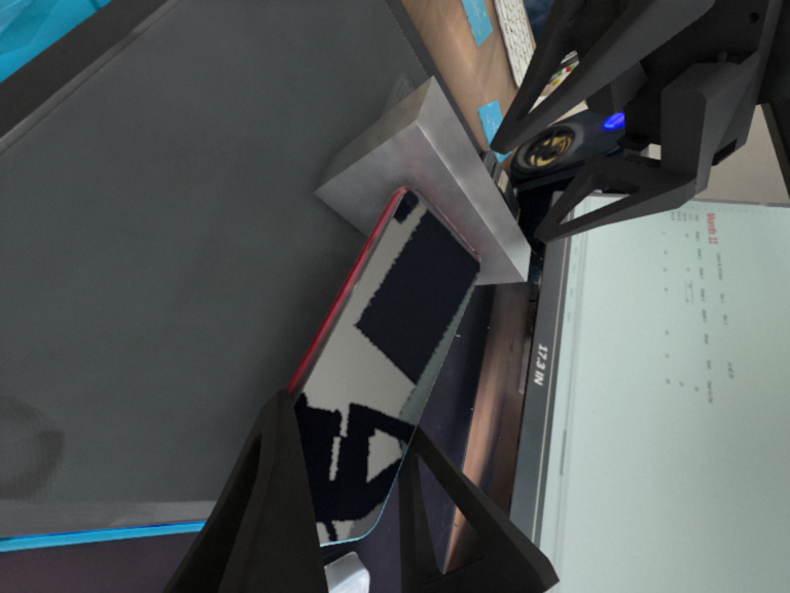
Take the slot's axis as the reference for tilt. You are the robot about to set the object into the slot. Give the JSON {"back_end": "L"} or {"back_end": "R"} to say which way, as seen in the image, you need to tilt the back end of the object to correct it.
{"back_end": "R"}
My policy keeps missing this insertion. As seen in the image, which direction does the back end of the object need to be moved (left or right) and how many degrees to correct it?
Right, 8 degrees
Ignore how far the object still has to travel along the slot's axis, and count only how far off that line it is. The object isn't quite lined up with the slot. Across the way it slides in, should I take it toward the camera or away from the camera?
away
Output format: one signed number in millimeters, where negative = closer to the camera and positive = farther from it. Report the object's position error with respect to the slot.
-2
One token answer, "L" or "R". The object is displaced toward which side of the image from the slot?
R
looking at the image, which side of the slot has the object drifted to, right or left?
right
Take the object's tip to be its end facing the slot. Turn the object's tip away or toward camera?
away
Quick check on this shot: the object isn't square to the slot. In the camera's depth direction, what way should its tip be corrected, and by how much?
Away from the camera, 8°
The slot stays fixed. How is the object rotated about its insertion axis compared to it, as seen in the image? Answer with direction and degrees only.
counterclockwise 2 degrees
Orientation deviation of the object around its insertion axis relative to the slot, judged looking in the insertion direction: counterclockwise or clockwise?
counterclockwise
